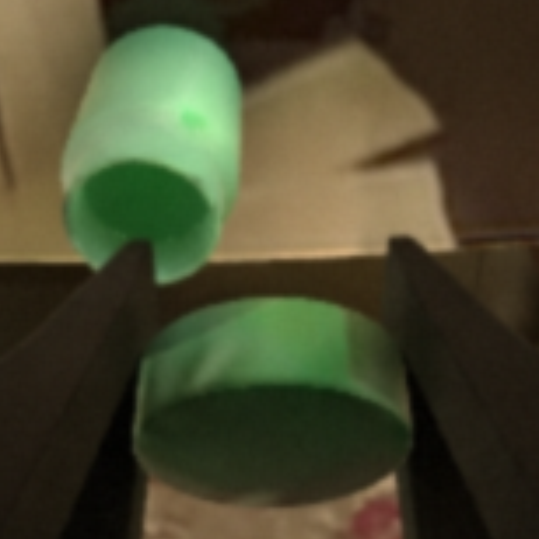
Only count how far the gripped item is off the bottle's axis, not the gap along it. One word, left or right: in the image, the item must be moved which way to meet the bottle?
left

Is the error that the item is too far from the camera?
No

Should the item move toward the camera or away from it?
away

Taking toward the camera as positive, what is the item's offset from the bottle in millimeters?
9.4 mm

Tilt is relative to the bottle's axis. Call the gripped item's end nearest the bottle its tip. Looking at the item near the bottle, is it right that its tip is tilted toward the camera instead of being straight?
Yes

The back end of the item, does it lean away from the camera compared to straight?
Yes

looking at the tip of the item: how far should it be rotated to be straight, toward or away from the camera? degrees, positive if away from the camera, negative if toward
+14°
